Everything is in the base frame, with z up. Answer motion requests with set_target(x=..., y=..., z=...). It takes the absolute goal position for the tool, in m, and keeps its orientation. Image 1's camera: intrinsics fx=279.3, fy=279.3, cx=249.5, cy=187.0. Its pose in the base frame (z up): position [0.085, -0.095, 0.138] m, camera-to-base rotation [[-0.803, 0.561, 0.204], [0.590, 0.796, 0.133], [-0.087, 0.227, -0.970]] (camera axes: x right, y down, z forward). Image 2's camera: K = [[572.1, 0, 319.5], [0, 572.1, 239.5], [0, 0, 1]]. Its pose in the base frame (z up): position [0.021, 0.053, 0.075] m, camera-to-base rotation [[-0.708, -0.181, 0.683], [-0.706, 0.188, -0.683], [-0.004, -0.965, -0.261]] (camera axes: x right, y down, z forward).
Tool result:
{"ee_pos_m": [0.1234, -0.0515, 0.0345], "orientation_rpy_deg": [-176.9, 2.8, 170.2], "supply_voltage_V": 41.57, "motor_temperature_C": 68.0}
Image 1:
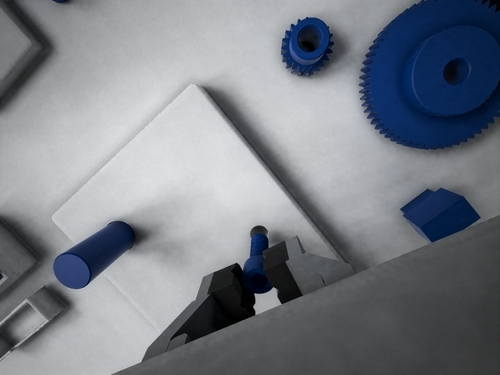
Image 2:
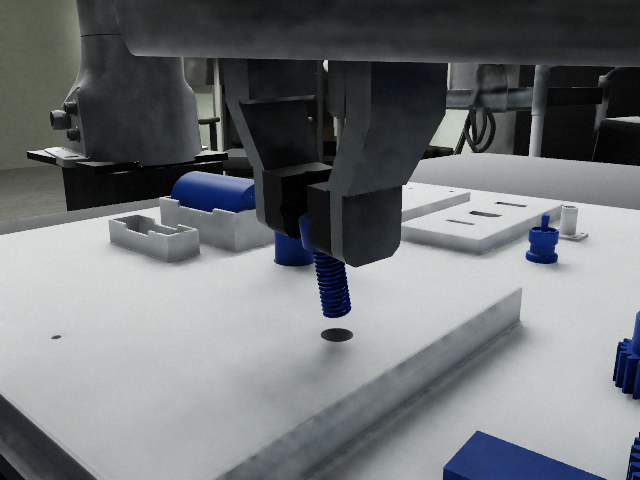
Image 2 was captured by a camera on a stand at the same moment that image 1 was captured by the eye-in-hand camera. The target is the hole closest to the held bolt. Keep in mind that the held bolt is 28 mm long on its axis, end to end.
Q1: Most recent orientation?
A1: [-176.9, 2.8, 170.2]
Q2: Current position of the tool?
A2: [0.1234, -0.0515, 0.0345]
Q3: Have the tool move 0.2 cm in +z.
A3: set_target(x=0.1234, y=-0.0515, z=0.0365)
